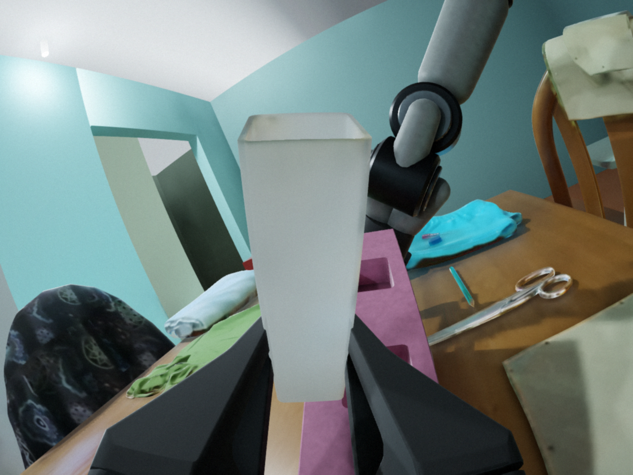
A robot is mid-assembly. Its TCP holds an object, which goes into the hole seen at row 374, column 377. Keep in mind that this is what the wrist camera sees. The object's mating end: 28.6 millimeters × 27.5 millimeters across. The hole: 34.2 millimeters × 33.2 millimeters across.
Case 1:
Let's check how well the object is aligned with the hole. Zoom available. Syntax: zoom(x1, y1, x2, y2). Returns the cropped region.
zoom(120, 110, 480, 470)
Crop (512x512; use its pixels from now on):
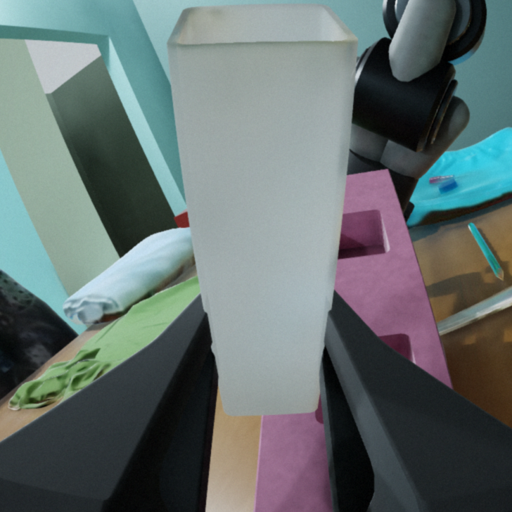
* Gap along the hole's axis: 12 mm
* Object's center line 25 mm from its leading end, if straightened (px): (247, 323)
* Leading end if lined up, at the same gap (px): (363, 355)
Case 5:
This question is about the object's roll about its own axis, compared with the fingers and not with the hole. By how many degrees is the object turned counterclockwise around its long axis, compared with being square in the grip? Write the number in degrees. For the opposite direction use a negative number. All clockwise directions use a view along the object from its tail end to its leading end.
4.2
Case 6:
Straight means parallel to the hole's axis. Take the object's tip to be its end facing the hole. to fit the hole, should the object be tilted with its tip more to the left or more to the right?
right
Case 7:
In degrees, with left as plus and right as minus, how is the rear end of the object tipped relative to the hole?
-10.8°
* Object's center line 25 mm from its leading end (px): (266, 327)
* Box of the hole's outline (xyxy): [314, 330, 425, 427]
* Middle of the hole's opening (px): (365, 376)
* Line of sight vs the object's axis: 31.8 degrees
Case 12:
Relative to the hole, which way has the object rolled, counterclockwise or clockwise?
Counterclockwise
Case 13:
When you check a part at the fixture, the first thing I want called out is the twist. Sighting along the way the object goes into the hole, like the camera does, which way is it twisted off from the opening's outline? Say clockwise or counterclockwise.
counterclockwise
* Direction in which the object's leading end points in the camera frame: [0.00, 0.83, 0.56]
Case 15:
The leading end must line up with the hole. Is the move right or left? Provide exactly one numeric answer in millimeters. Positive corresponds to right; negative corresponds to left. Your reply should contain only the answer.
30
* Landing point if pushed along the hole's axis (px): (275, 396)
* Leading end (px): (268, 376)
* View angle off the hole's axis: 35.3 degrees
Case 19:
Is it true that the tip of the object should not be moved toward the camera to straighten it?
No
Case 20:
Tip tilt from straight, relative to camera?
6.1° away from the camera.
